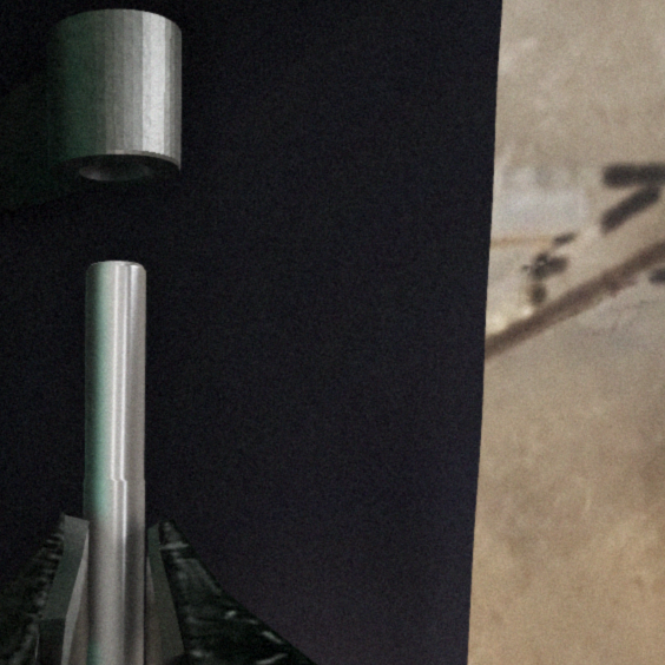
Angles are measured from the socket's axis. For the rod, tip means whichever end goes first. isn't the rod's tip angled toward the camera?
no
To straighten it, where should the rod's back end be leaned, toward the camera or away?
It should be leaned away from the camera.
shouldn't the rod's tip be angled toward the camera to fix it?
yes
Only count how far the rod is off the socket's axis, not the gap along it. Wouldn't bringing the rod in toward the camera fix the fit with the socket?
No
